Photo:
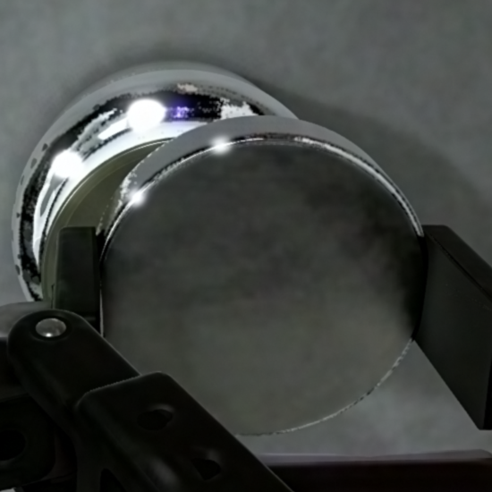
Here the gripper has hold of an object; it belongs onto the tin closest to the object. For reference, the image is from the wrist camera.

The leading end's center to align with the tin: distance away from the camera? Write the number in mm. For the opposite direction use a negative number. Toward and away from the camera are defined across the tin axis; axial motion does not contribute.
1.1
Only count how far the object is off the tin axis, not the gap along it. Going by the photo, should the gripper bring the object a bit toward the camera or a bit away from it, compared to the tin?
A bit away from the camera, 1.1 mm.
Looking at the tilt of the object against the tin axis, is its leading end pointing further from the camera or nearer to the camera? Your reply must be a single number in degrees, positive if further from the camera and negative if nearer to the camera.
-6
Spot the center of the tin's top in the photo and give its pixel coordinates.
(186, 280)
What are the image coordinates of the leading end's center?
(250, 267)
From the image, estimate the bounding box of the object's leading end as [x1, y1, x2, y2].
[91, 115, 409, 401]
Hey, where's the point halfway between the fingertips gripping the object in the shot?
(247, 256)
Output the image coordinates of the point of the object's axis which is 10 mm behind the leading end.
(259, 291)
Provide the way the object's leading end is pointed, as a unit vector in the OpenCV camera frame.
[-0.03, -0.33, 0.94]
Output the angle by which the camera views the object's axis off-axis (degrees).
29 degrees
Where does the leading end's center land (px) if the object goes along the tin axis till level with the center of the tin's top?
(246, 257)
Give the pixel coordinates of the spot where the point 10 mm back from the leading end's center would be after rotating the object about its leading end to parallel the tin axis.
(258, 286)
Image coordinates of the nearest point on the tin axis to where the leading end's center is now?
(188, 291)
